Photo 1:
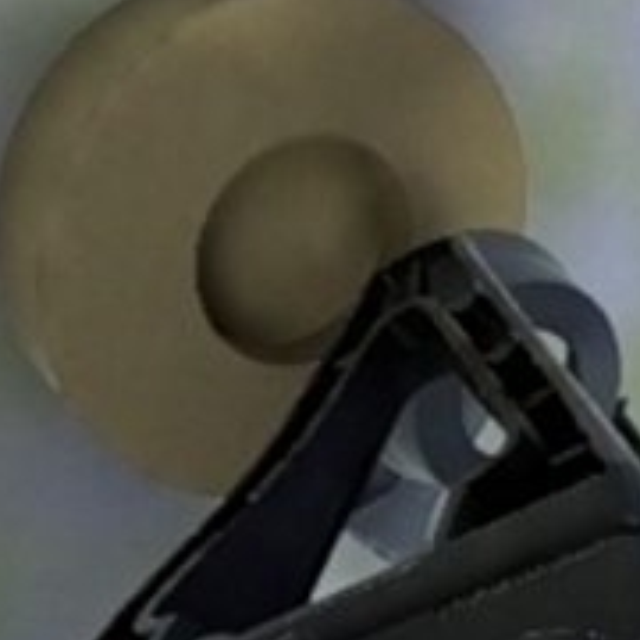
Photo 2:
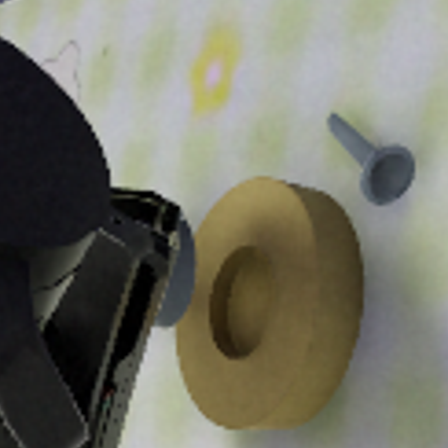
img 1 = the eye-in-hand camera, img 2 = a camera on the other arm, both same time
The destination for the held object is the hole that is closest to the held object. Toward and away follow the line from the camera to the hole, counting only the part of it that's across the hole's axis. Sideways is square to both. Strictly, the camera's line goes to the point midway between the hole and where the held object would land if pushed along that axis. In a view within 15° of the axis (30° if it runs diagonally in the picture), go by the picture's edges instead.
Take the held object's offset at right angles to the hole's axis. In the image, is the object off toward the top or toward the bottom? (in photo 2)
Top
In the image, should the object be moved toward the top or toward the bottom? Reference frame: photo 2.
Bottom
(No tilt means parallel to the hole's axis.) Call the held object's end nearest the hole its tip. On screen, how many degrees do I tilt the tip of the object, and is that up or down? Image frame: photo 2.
6.7°, down
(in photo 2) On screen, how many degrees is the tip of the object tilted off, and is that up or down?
6.7°, up
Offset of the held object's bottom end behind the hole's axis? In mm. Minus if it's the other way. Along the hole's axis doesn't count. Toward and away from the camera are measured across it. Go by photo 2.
-1.6
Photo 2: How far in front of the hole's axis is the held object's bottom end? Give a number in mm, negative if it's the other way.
1.6
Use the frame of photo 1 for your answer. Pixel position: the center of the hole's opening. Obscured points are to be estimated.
[309, 252]
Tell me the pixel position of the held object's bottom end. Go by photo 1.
[467, 356]
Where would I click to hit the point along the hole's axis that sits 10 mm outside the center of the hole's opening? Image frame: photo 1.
[340, 272]
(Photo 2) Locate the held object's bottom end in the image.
[166, 269]
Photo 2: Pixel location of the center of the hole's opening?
[240, 302]
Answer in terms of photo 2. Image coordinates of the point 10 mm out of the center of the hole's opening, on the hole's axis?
[219, 299]
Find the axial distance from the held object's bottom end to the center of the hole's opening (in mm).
36.2 mm
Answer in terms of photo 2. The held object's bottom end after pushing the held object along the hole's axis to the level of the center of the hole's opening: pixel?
[246, 281]
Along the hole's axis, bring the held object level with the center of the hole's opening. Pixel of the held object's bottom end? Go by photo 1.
[341, 272]
